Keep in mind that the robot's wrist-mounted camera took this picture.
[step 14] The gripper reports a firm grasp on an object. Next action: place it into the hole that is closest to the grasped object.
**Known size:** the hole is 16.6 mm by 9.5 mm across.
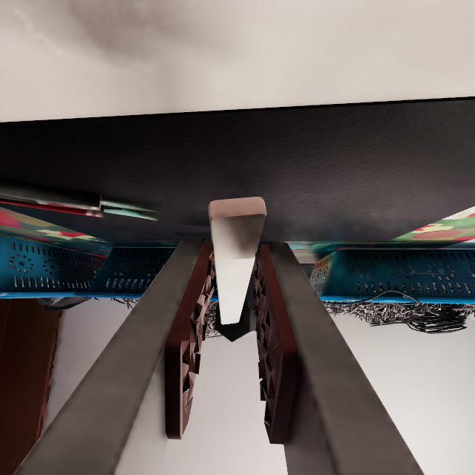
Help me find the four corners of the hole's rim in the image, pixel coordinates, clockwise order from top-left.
(221, 311), (243, 312), (243, 327), (220, 326)
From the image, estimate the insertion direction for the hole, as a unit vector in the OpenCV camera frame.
[0.40, 0.20, 0.90]
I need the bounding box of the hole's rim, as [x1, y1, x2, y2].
[220, 311, 243, 327]
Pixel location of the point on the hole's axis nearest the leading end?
(229, 319)
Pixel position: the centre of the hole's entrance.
(232, 319)
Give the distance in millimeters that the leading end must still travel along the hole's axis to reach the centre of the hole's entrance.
4.3 mm
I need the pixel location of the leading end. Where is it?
(229, 320)
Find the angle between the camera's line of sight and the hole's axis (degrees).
25°
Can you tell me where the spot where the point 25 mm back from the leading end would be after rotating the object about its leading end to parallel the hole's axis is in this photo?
(211, 323)
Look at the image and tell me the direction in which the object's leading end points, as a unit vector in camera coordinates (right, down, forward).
[-0.04, 0.45, 0.89]
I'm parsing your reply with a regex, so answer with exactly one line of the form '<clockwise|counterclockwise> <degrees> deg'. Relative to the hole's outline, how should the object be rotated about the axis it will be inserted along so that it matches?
clockwise 11 deg
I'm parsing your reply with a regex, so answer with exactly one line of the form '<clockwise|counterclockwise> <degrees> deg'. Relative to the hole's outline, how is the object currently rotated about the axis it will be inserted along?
counterclockwise 11 deg
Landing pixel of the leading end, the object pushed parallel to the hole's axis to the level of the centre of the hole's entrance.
(232, 319)
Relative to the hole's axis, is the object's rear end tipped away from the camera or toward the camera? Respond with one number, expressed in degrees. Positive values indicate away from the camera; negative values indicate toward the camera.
-28
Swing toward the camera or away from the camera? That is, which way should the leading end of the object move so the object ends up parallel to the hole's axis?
Toward
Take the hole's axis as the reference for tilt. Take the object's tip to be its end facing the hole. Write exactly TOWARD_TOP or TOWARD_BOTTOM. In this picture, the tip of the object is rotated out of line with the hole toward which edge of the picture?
TOWARD_BOTTOM
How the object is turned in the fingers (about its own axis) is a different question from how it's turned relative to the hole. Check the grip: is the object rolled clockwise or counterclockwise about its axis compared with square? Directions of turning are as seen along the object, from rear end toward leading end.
Counterclockwise
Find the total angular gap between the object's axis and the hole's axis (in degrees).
29°
